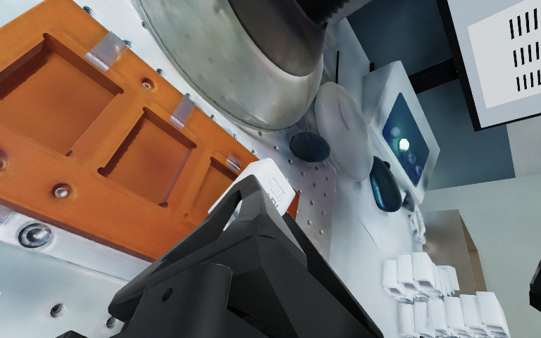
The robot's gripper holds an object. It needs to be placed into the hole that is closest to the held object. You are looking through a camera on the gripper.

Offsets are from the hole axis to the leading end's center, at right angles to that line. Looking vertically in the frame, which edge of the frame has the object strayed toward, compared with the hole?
The bottom edge

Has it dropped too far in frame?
Yes

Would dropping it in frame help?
No

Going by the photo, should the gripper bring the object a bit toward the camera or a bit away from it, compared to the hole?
A bit toward the camera, 6.7 mm.

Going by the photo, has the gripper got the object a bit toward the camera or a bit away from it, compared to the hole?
A bit away from the camera, 6.7 mm.

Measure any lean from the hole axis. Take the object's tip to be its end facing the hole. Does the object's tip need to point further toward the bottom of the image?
Yes

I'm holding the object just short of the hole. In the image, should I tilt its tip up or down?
Down

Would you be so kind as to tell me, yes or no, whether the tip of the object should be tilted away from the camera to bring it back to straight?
No

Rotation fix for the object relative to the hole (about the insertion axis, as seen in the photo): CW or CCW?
CCW
